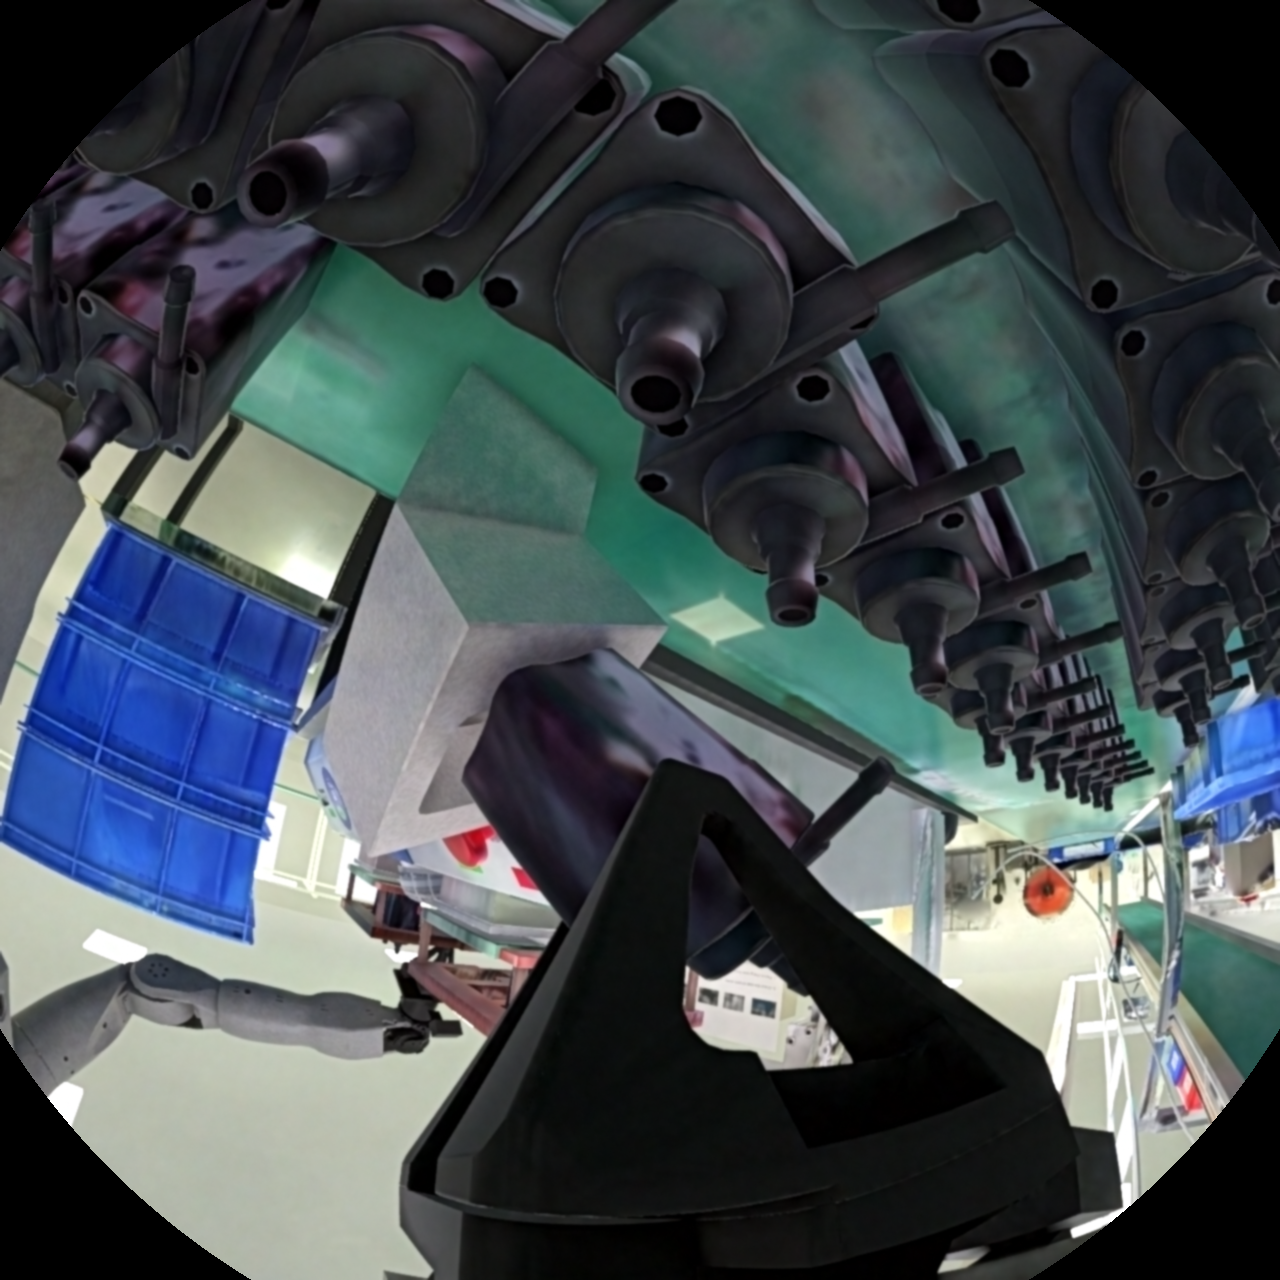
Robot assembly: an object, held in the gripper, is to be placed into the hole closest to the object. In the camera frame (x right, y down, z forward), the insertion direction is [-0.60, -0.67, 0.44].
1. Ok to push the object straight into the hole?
No. Tilt the object's tail end 7° to the left, pivoting on its leading end. Turn it 3° clockwise, as seen from its tail end. Move the object 13.4 mm to the left and 19.3 mm further from the camera. Then slide it straight in.
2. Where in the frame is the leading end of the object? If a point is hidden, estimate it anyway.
[536, 714]
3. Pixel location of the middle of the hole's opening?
[503, 758]
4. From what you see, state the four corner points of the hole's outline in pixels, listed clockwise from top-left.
[464, 713], [595, 696], [531, 787], [413, 818]
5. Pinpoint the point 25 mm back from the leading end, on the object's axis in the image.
[606, 788]
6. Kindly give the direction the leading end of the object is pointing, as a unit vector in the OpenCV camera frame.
[-0.69, -0.62, 0.38]
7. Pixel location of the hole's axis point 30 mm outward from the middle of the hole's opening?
[563, 847]
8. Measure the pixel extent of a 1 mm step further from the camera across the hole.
1.5
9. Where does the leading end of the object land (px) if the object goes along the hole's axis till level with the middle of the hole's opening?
[528, 702]
